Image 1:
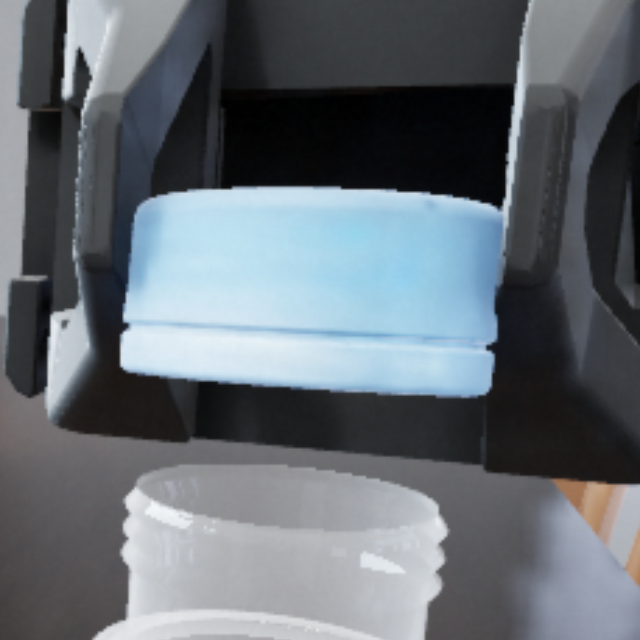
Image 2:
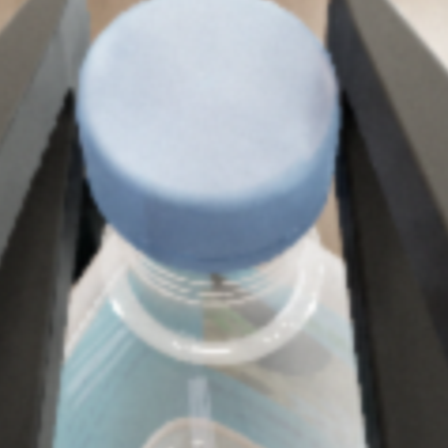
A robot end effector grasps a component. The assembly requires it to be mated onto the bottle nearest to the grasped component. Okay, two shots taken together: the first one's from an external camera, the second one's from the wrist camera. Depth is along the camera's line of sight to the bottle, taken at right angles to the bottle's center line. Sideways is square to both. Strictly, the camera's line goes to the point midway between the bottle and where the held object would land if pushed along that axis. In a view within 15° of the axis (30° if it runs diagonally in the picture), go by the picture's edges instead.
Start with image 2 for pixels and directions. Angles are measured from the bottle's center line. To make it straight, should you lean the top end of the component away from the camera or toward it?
away

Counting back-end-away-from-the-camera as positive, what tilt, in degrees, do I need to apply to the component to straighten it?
5 degrees

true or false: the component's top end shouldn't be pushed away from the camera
false

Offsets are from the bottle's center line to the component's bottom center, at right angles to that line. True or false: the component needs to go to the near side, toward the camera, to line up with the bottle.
False
